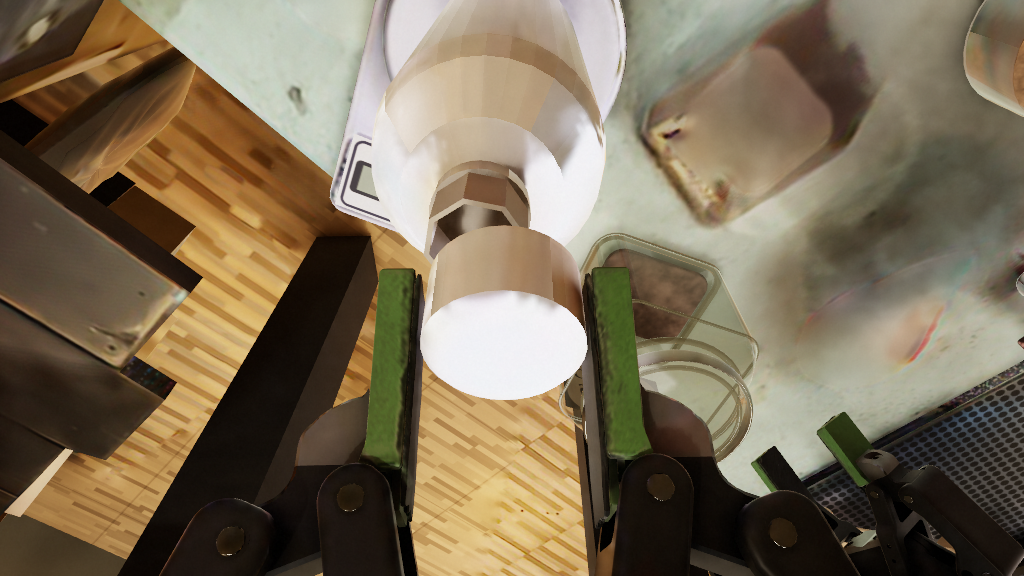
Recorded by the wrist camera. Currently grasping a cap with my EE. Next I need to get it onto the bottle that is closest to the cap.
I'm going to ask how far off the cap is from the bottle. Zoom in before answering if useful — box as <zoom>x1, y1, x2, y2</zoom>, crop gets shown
<zoom>390, 50, 750, 410</zoom>
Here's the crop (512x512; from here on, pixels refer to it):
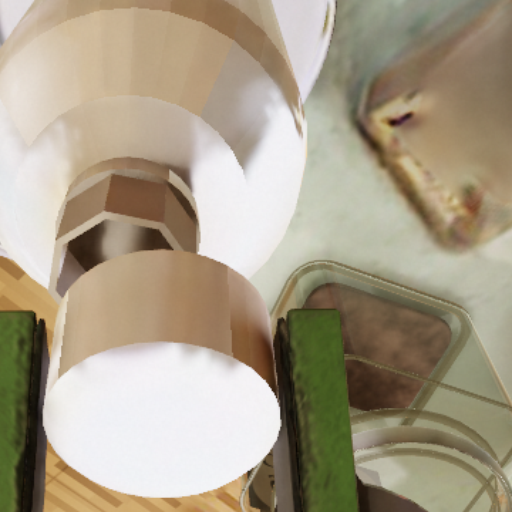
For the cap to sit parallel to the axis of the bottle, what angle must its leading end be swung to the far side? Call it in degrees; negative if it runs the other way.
12
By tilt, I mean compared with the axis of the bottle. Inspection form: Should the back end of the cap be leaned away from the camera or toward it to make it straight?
The back end should be leaned 12° toward the camera.
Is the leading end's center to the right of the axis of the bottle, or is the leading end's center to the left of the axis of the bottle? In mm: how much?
7.7 mm right
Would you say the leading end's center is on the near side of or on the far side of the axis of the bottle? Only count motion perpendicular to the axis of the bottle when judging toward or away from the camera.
near side
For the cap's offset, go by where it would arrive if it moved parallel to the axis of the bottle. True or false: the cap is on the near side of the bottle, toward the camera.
True
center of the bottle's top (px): [121, 280]
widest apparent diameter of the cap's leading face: 215 px
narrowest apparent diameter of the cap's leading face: 153 px
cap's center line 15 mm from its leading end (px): [162, 406]
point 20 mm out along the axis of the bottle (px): [113, 341]
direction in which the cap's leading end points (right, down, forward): [0.00, -0.71, 0.71]
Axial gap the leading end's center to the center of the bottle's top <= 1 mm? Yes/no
no
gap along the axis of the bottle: 25.8 mm
